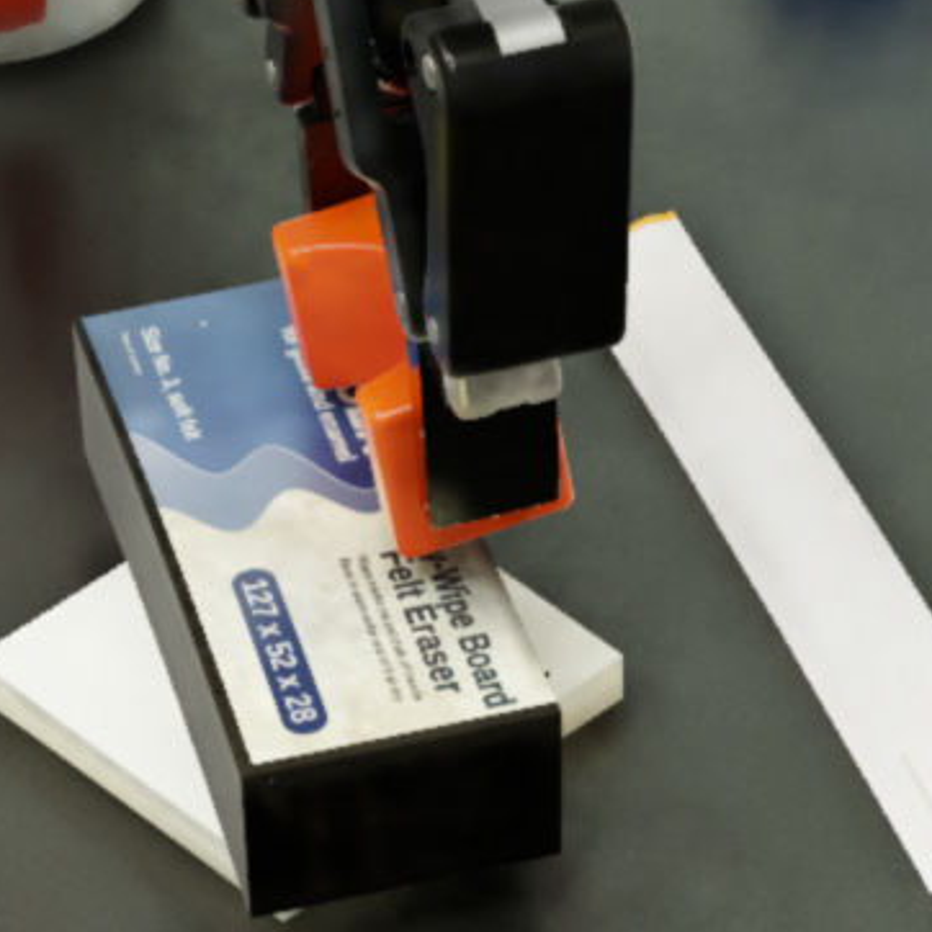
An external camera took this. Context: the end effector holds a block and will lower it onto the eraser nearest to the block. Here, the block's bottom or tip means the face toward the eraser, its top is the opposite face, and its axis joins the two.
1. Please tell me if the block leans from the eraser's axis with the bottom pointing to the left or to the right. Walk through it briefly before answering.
Bottom at (434, 433)
10 mm back along its center line: (424, 385)
If it were straight, that would be at (432, 384)
The difference has a component of 8.1 px to the left
At about 6.16 px/mm, that's 8.1 / 6.16 = 1.3 mm
Its top leans asin(1.3 / 10) = 7° that way, so its bottom points to the right
So: right
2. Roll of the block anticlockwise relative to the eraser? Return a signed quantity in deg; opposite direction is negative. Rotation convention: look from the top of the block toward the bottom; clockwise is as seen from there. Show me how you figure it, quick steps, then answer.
Across its bottom, its midline runs from (350, 461) to (519, 406)
Matched to the eraser, that would run from (350, 460) to (519, 407)
So it's rolled about 2° anticlockwise
So: 2
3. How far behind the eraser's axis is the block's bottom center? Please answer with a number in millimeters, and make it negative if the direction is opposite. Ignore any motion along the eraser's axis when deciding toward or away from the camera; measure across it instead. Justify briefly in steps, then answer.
Bottom at (434, 433), eraser at (305, 502)
Gap along the axis ≈ 5.4 mm
Pushed straight on, it lands at (436, 460)
Its miss has a component of 34.0 px away from the viewer
Scale that way ≈ 3.73 px/mm
Offset = 34.0 / 3.73 = 9.1 mm
So: 9.1
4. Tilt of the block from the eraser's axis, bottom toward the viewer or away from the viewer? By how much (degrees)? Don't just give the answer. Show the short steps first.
If it were straight, the block would be seen about 53° from end-on
It's seen about 53° from end-on
Its top leans 53 - 53 = 0°
So: 0°
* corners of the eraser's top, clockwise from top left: (74, 316), (358, 260), (570, 714), (244, 783)
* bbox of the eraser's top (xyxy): [74, 260, 570, 783]
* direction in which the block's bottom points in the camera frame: [0.22, 0.75, 0.62]
